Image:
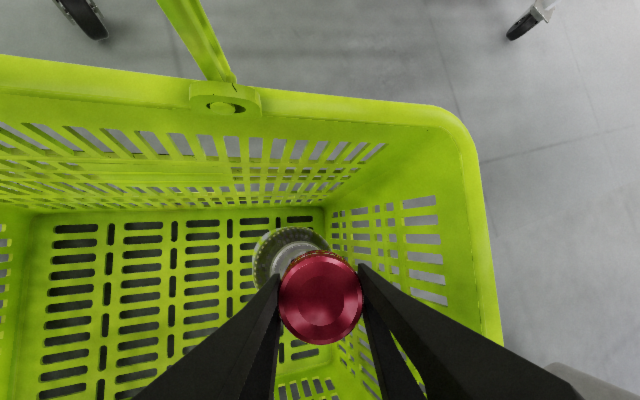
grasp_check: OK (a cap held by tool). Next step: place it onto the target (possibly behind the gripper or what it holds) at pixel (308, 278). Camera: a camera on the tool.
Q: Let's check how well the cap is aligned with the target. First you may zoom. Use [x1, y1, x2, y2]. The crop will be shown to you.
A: [270, 210, 390, 330]
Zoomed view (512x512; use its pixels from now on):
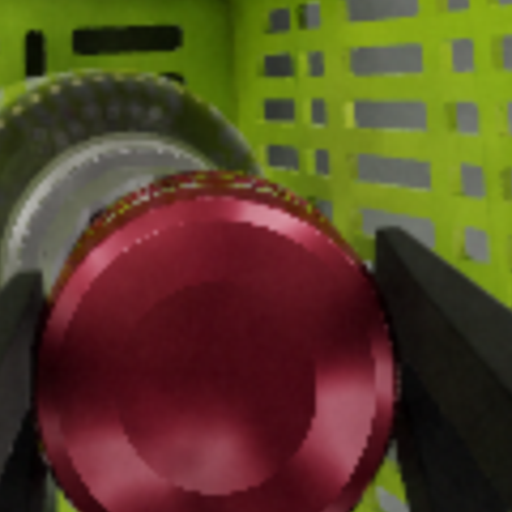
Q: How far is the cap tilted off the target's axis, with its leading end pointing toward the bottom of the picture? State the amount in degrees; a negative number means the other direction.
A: -1
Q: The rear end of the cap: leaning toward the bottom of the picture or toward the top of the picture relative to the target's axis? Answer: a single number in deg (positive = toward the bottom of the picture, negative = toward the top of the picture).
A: +1
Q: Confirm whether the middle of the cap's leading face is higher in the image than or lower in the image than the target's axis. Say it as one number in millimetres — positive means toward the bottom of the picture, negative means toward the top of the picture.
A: +0.4
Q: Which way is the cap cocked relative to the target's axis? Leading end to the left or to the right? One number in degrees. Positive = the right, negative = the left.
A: +15
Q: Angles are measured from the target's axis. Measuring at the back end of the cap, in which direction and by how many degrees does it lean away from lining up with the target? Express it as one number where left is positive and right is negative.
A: +15°
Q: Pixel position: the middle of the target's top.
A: [164, 290]
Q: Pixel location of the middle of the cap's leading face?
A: [210, 333]
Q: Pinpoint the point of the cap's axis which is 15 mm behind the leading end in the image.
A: [215, 371]
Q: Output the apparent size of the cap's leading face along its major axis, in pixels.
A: 336
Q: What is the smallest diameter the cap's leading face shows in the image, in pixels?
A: 320
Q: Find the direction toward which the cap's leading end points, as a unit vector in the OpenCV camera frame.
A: [-0.04, 0.12, 0.99]
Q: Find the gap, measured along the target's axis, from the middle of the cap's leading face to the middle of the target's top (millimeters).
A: 23.3
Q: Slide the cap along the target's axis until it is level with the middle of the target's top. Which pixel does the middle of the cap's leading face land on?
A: [163, 294]
